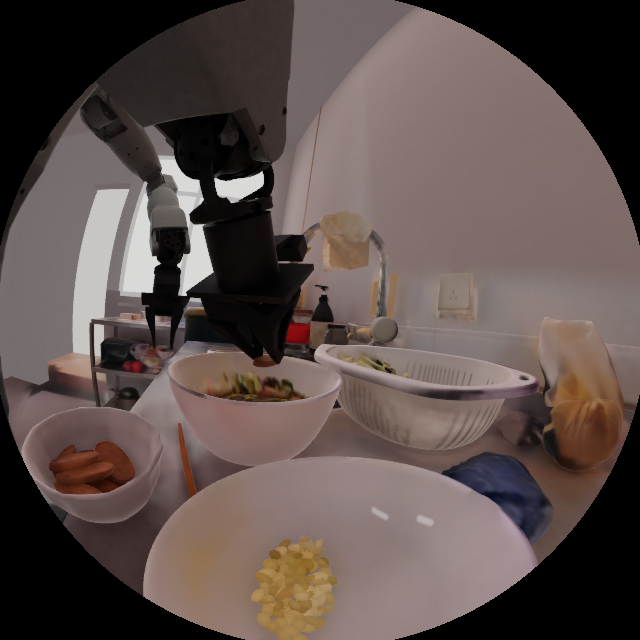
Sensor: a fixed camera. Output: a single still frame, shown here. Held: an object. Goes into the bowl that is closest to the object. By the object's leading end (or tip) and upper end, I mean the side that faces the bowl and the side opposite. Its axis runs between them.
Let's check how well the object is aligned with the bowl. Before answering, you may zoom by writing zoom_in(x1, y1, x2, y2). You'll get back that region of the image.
zoom_in(50, 190, 420, 560)
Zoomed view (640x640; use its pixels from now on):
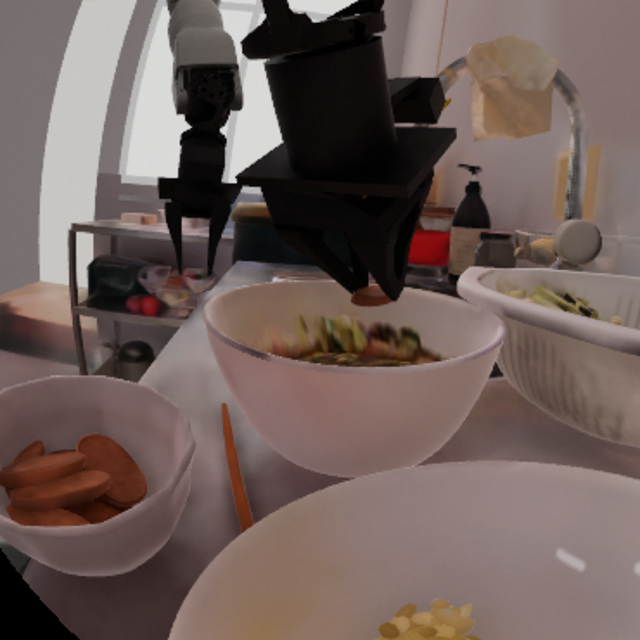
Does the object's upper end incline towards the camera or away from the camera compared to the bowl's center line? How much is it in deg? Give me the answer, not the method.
Away, 1°
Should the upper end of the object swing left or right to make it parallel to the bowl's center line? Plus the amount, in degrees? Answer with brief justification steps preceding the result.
Leading end at [376, 299]
10 mm back along its center line: [377, 283]
If it were straight, that would be at [377, 284]
The difference has a component of 0.0 px right
At about 1.55 px/mm, that's 0.0 / 1.55 = 0.0 mm
Its upper end leans asin(0.0 / 10) = 0° that way
Answer: 0°
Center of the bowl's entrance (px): [354, 310]
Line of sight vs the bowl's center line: 75°
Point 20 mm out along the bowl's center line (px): [356, 277]
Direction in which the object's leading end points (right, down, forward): [-0.09, 1.00, 0.00]
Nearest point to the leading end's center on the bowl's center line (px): [354, 305]
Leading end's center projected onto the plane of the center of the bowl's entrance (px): [376, 303]
